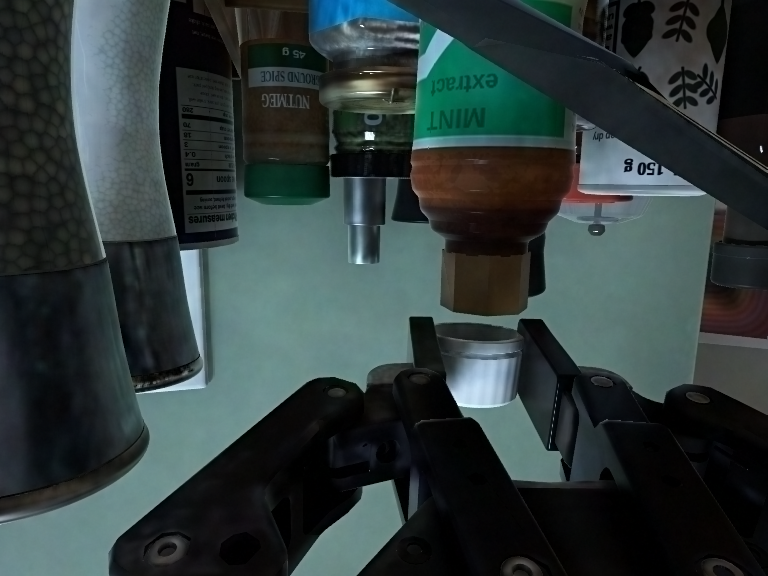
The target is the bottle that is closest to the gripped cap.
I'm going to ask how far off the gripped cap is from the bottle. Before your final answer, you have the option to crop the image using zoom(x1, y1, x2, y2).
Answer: zoom(380, 240, 580, 440)
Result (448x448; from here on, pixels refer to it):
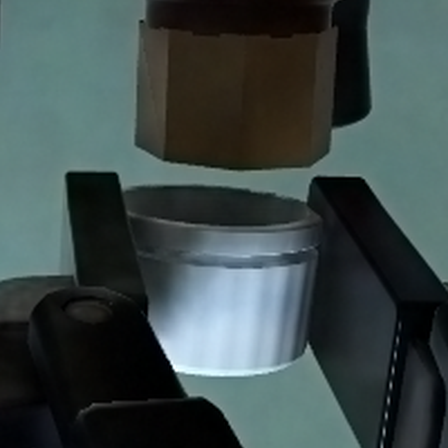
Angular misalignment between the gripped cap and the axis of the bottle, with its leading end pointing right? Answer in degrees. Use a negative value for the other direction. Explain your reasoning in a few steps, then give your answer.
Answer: Leading end at (210, 204)
10 mm back along its center line: (205, 277)
If it were straight, that would be at (206, 276)
The difference has a component of 1.0 px left
At about 7.5 px/mm, that's 1.0 / 7.5 = 0.1 mm
Its rear end leans asin(0.1 / 10) = 1° that way, so its leading end points right
Answer: 1
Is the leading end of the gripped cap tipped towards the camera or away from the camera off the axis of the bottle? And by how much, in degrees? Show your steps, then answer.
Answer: Leading end at (210, 204)
10 mm back along its center line: (205, 277)
If it were straight, that would be at (206, 276)
The difference has a component of 1.4 px towards the camera
At about 2.29 px/mm, that's 1.4 / 2.29 = 0.6 mm
Its rear end leans asin(0.6 / 10) = 3° that way, so its leading end points away from the camera
Answer: Away, 3 deg
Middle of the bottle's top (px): (231, 148)
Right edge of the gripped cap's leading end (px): (325, 212)
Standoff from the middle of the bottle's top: 8.7 mm
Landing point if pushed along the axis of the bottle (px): (212, 141)
